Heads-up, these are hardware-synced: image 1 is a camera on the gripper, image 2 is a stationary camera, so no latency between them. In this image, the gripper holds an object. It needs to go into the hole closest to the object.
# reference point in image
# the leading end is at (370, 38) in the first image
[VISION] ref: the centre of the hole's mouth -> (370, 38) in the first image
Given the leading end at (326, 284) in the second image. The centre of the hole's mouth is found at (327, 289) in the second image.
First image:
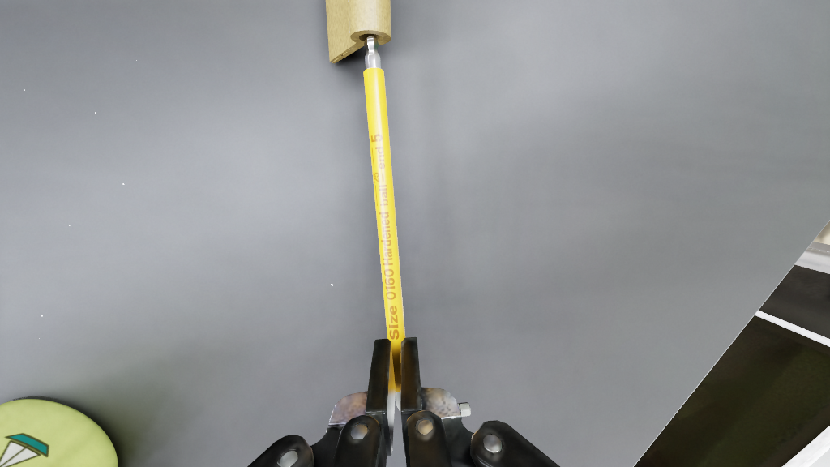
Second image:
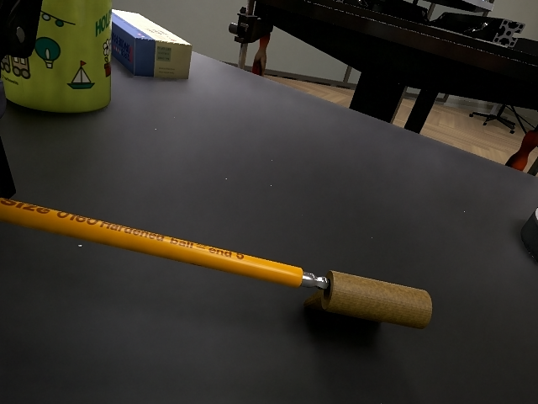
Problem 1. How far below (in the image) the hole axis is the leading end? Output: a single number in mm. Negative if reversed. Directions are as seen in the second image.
-2.0
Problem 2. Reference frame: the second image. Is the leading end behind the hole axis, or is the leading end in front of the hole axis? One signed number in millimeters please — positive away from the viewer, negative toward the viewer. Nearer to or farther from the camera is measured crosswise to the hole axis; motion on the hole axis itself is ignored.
-2.2
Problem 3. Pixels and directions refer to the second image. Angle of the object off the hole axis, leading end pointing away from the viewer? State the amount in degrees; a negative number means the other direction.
5
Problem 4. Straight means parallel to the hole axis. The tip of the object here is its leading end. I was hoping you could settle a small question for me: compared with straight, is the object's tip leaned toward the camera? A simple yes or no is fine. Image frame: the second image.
No
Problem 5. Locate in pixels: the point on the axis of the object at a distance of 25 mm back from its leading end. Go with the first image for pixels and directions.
(377, 110)
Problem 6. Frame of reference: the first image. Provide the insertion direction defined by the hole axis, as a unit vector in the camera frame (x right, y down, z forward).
[-0.01, -0.97, -0.23]
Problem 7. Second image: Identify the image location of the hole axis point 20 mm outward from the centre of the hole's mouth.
(277, 279)
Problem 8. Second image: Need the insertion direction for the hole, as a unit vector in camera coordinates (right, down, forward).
[0.97, 0.22, 0.08]
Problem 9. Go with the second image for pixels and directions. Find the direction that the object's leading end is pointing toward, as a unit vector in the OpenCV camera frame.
[0.95, 0.25, 0.17]
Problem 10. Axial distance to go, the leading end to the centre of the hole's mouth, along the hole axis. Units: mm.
1.0 mm
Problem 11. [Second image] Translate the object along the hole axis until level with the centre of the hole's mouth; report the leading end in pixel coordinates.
(329, 284)
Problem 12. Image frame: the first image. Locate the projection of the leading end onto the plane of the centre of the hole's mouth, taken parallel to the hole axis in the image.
(370, 35)
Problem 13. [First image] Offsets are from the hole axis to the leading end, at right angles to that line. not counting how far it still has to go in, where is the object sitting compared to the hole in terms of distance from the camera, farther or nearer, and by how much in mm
nearer, 3.0 mm
